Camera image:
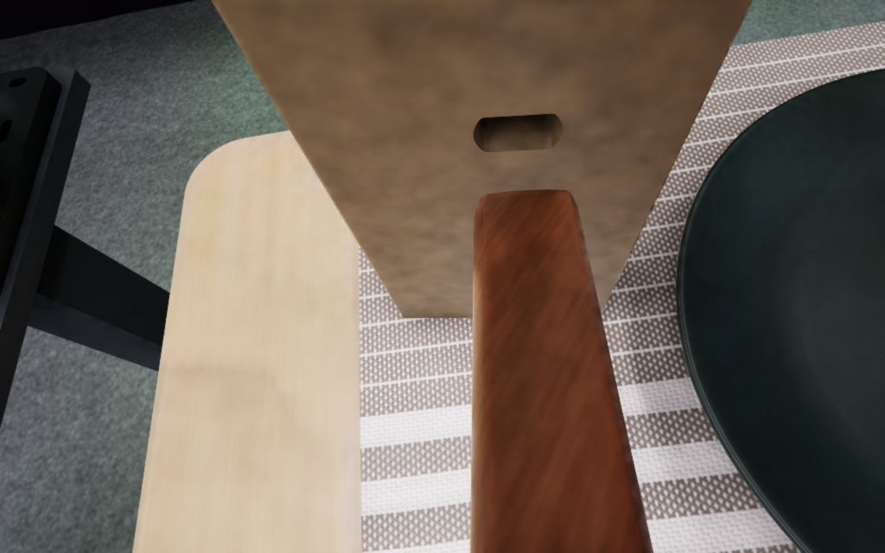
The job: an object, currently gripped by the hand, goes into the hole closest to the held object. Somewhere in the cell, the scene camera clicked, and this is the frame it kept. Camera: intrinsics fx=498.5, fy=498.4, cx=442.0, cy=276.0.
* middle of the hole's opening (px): (517, 134)
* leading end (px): (524, 209)
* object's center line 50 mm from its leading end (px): (555, 509)
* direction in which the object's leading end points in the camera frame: [0.07, -0.63, 0.77]
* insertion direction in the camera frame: [0.04, -0.91, 0.40]
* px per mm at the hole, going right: 5.1
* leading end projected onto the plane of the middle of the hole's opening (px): (520, 102)
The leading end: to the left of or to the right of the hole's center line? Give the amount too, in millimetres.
right, 0.8 mm
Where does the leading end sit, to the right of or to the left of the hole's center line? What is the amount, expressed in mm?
right, 0.8 mm
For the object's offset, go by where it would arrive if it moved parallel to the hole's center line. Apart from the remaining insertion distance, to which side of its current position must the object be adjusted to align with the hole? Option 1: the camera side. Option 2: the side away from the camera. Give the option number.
2
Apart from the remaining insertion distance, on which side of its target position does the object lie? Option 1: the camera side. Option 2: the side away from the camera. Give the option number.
1
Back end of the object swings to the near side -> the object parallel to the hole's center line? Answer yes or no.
no
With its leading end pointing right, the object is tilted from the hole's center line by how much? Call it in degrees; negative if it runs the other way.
-2
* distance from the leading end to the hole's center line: 8.7 mm
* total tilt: 27°
